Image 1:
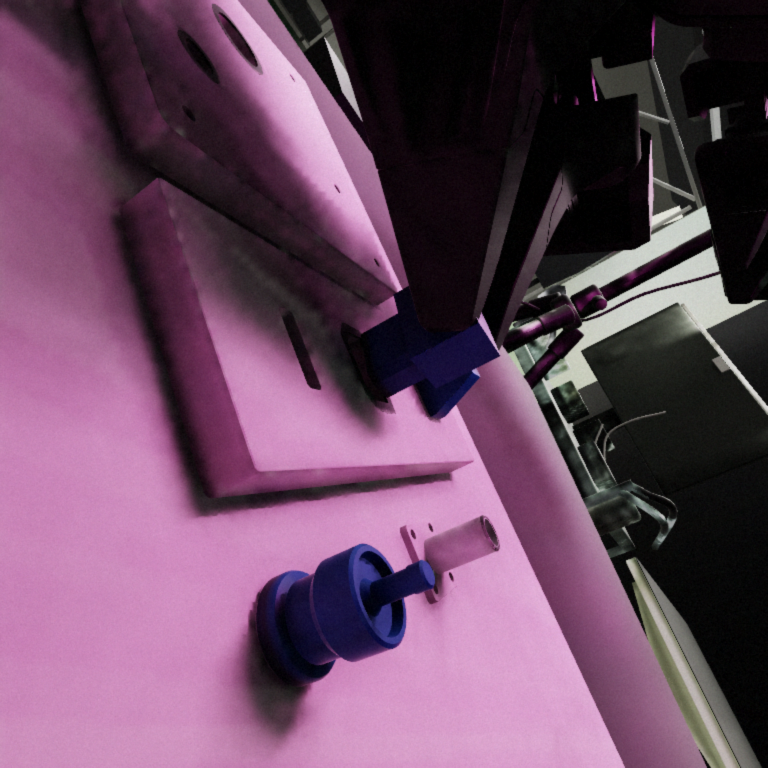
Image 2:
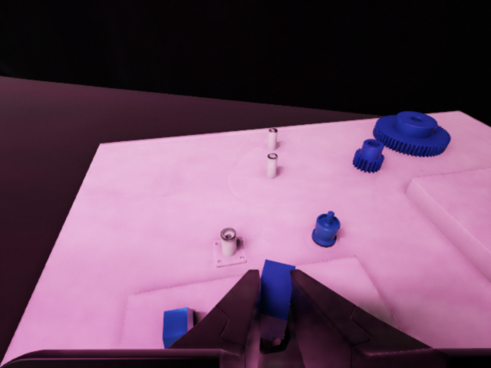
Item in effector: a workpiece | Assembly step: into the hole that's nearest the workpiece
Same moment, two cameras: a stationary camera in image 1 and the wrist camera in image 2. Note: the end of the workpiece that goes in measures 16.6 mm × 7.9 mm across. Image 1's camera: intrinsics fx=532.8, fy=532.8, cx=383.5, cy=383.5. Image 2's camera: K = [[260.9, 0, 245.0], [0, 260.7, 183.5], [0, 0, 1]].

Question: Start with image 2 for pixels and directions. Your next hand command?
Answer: Twist the workpiece 26.7° counterclockwise, as seen from its rear end. Then push it straight in.

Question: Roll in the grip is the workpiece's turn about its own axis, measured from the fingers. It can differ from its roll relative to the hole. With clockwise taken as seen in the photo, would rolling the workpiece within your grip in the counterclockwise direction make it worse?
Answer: No

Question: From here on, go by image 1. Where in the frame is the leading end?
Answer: (373, 362)

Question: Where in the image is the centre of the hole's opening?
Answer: (365, 366)

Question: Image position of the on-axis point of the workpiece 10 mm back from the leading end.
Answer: (410, 342)

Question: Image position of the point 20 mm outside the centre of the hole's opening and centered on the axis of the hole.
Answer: (440, 324)

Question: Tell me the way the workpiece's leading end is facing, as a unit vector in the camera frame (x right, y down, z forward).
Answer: [-0.85, 0.44, 0.30]

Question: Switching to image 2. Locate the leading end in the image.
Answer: (271, 319)

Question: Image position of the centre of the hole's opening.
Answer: (269, 322)

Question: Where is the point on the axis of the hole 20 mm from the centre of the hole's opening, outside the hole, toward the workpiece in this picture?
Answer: (273, 300)

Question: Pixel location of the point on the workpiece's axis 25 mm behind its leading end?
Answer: (275, 289)

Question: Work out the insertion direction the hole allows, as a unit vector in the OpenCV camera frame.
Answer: [0.00, 0.76, 0.65]

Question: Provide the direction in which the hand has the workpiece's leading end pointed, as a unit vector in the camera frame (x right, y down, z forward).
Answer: [0.02, 0.77, 0.64]

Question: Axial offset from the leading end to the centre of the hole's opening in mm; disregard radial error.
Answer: 2 mm

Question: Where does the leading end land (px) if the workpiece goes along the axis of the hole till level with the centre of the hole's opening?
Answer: (271, 321)

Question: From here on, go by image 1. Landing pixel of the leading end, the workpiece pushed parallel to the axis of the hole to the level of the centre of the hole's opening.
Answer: (365, 367)

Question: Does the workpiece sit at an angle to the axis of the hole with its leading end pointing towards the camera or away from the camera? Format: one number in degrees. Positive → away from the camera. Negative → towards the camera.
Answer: -0.4

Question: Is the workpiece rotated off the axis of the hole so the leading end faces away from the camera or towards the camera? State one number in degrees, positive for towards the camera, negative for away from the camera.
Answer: 0.4
